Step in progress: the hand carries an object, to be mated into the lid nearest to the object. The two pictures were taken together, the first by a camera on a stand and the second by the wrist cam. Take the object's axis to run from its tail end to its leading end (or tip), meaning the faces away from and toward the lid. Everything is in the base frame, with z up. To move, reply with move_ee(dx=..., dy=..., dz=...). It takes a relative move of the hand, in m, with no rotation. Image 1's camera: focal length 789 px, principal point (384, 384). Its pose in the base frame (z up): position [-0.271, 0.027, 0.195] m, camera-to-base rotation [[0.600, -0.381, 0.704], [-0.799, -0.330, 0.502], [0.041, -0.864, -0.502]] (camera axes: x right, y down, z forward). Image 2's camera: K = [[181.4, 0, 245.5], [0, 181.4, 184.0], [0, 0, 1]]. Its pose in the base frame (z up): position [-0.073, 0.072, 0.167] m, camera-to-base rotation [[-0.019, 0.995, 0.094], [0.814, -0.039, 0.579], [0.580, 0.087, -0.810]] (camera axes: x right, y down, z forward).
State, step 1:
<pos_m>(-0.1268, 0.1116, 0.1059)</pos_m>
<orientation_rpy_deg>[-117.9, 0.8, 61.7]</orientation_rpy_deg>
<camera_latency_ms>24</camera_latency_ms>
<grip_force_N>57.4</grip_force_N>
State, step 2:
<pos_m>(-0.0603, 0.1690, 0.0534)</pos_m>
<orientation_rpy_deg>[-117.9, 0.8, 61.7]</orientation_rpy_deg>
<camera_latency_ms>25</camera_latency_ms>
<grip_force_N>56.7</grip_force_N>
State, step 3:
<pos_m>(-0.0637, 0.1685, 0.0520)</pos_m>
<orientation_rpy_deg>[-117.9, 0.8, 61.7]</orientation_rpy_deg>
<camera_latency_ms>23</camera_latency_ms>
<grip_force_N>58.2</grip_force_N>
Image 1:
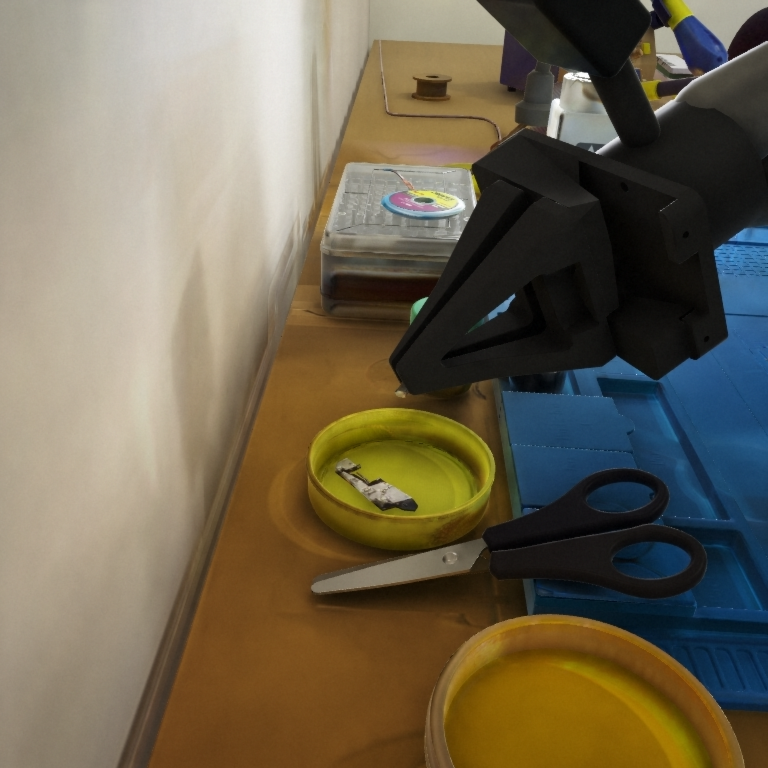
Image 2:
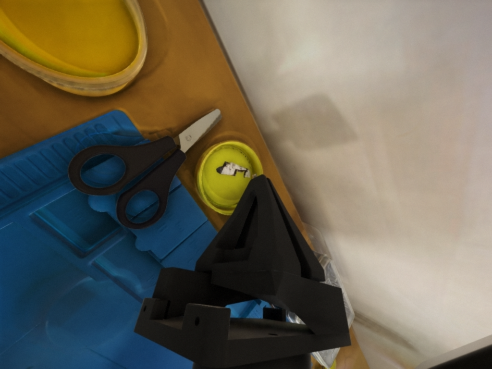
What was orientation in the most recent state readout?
[-117.9, 0.8, 61.7]
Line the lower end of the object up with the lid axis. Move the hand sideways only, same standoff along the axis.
move_ee(dx=0.0014, dy=0.0003, dz=0.0000)
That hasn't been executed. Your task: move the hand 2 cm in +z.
move_ee(dx=0.0000, dy=0.0000, dz=0.0200)
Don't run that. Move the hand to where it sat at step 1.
move_ee(dx=-0.0631, dy=-0.0569, dz=0.0539)
